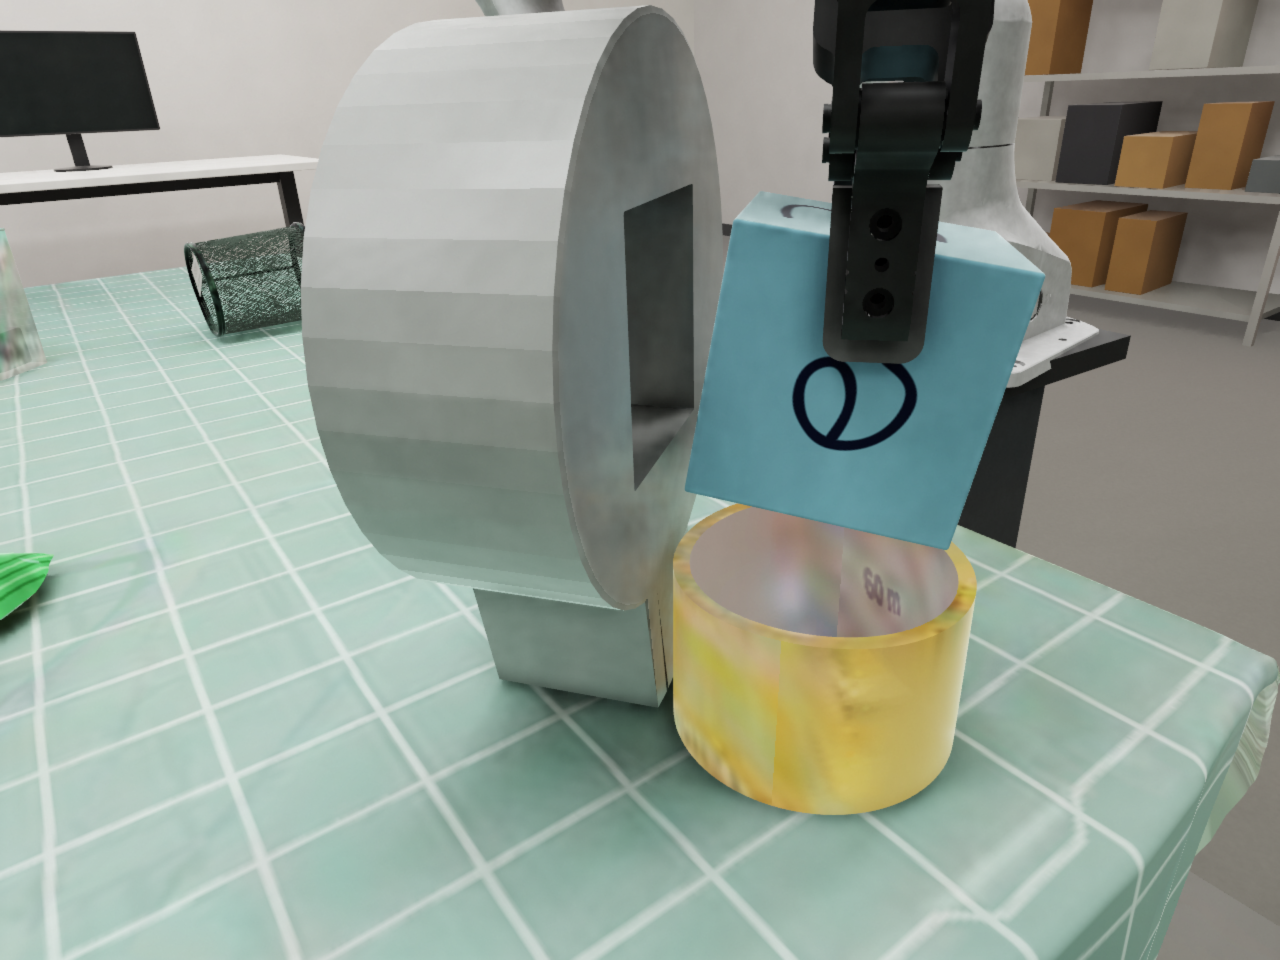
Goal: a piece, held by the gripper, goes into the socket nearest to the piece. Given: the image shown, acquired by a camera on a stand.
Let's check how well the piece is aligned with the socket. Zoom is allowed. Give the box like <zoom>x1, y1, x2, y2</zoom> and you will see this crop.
<zoom>490, 0, 1110, 620</zoom>
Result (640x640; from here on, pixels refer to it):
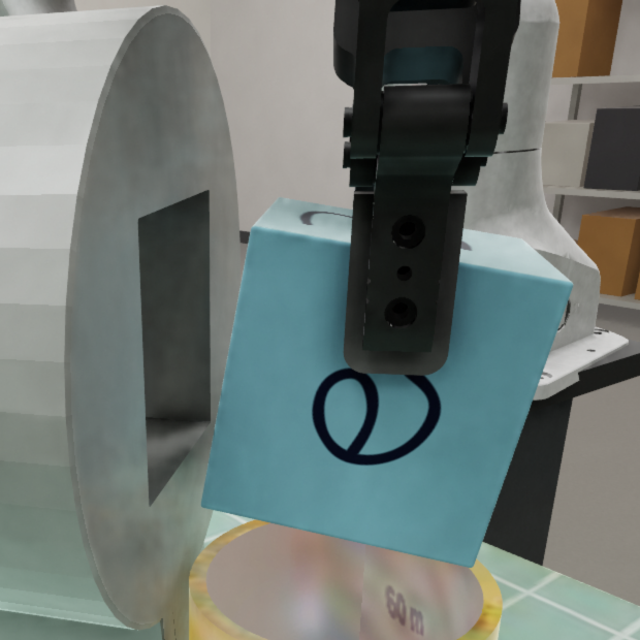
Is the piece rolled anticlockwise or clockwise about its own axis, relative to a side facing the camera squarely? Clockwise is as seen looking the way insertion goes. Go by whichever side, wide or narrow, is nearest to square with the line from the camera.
Anticlockwise
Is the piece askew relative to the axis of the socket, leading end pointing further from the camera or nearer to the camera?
Nearer
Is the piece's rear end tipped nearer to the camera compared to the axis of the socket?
No
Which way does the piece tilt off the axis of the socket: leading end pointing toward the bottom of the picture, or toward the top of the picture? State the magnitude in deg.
8° up
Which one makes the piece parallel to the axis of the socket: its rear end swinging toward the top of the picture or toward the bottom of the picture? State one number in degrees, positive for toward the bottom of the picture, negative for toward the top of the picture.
-8
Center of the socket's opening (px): [180, 339]
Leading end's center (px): [240, 343]
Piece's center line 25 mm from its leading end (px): [332, 361]
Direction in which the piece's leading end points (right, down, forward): [-0.97, -0.22, 0.14]
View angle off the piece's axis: 86°
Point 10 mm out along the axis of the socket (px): [216, 341]
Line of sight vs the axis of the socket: 75°
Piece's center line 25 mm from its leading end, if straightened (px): [334, 347]
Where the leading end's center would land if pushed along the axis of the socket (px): [181, 340]
